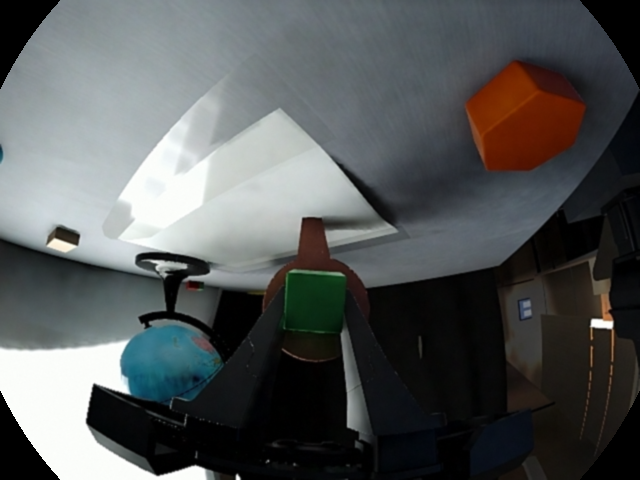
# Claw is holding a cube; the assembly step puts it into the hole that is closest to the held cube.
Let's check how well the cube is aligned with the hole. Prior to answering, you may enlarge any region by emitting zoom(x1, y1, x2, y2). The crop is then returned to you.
zoom(240, 260, 370, 390)
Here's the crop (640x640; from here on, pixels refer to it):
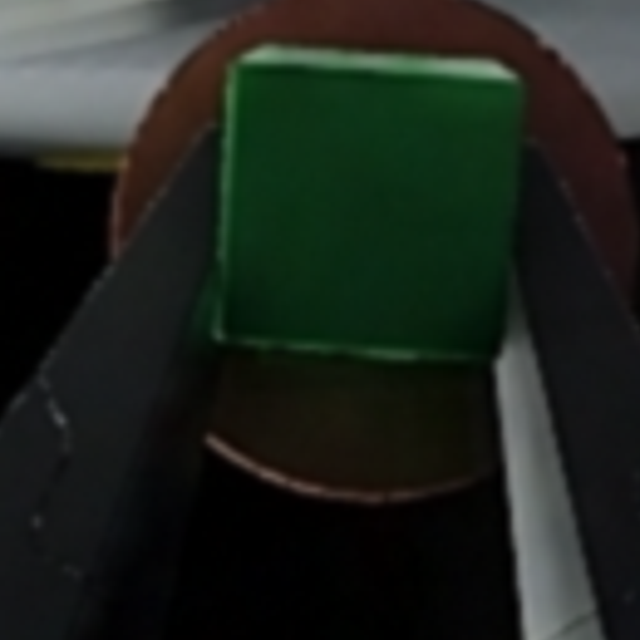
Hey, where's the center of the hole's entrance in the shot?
(374, 238)
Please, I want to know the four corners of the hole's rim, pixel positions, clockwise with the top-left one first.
(247, 122), (490, 111), (505, 351), (256, 363)
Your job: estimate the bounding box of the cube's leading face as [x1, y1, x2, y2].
[247, 45, 499, 292]
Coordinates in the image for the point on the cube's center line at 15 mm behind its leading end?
(370, 194)
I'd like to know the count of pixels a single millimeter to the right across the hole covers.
8.5
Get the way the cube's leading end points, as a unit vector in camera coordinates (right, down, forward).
[0.00, 0.07, 1.00]
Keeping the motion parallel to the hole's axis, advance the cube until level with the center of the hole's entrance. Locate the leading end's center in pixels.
(372, 176)
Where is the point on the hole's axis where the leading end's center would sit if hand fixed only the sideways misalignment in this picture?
(374, 236)
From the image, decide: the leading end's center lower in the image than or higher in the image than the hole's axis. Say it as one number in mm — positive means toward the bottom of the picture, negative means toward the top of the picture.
-7.3
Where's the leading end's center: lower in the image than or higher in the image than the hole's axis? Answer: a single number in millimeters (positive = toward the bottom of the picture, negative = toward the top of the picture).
-7.3
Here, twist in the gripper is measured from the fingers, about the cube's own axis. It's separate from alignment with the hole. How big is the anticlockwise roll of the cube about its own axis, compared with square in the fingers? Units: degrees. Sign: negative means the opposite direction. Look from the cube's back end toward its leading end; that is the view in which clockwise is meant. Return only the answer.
-1
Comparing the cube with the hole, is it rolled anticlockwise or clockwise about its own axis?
Clockwise
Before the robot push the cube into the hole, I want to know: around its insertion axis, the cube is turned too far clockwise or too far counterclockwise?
Too far clockwise
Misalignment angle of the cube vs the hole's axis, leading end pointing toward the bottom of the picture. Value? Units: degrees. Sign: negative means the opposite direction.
-13
